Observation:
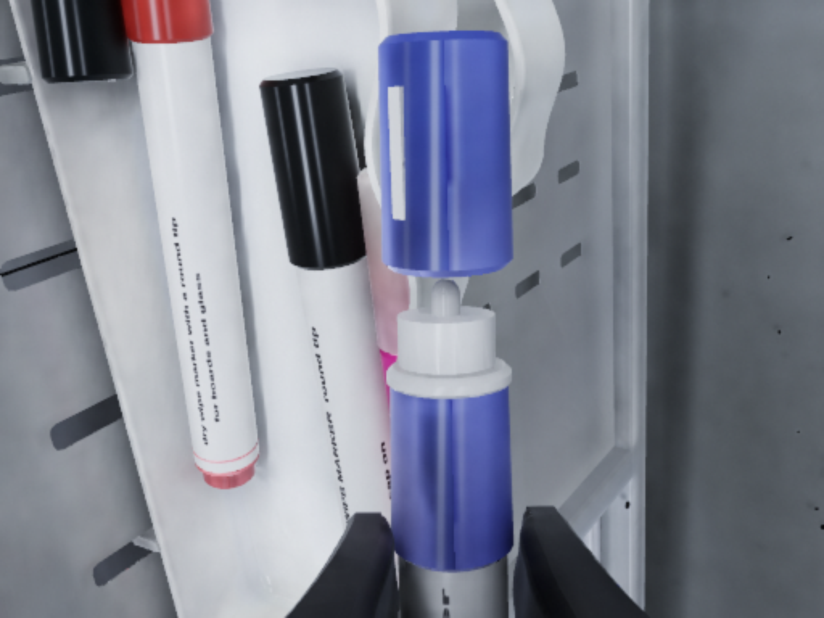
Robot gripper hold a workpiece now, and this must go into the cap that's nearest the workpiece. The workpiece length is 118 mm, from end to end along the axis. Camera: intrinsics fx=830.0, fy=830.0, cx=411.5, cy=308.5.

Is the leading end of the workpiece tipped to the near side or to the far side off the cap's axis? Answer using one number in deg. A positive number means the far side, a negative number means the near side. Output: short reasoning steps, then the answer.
Leading end at (445, 278)
30 mm back along its center line: (449, 488)
If it were straight, that would be at (449, 481)
The difference has a component of 7.0 px to the near side
At about 3.15 px/mm, that's 7.0 / 3.15 = 2.2 mm
Its rear end leans asin(2.2 / 30) = 4° that way, so its leading end points to the far side
Answer: 4

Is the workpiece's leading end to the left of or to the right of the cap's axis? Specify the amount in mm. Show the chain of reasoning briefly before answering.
Leading end at (445, 278), cap at (447, 265)
Gap along the axis ≈ 2.0 mm
Pushed straight in, it lands at (444, 264)
Its miss has a component of 3.1 px left
Scale that way ≈ 7.44 px/mm
Offset = 3.1 / 7.44 = 0.4 mm
Answer: 0.4 mm left
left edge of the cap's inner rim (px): (392, 266)
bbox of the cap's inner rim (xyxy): [393, 255, 502, 277]
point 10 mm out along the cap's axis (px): (449, 337)
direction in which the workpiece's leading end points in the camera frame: [-0.03, -0.98, -0.17]
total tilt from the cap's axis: 4°
